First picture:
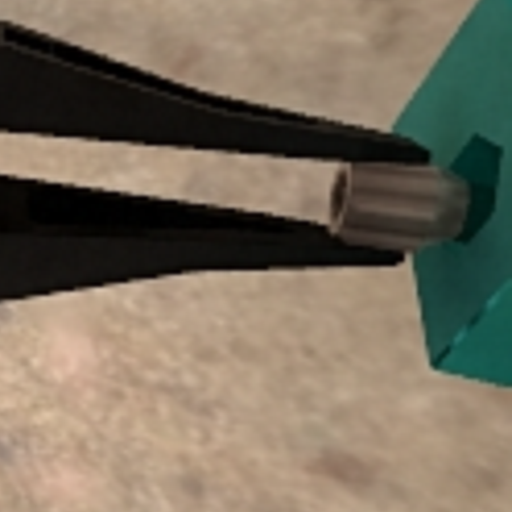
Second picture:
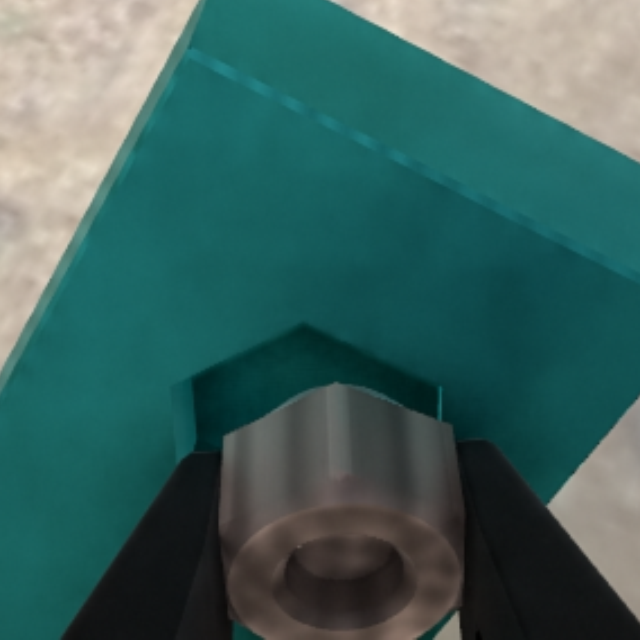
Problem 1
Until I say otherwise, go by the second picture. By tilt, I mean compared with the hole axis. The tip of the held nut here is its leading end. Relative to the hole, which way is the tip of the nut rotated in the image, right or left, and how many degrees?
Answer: Left, 6 degrees

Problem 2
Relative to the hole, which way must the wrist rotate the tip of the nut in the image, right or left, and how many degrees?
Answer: Right, 6 degrees

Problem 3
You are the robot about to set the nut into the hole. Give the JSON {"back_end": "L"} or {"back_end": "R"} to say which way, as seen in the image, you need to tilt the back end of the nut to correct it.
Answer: {"back_end": "L"}

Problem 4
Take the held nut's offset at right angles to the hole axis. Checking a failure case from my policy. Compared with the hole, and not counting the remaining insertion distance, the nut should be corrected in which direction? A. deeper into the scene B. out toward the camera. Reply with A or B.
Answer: A

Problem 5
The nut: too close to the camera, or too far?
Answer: Too close

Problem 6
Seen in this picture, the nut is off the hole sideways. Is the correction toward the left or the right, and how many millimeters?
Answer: Toward the left, 2.7 mm

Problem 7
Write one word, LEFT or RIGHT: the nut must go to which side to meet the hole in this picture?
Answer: LEFT

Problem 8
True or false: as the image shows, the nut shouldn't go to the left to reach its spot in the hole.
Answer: False

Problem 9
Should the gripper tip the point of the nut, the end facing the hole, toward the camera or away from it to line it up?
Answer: Away from it

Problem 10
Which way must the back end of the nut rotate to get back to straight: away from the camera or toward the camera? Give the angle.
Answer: Toward the camera, 4°

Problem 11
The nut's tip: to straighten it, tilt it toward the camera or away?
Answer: Away, by 4°.
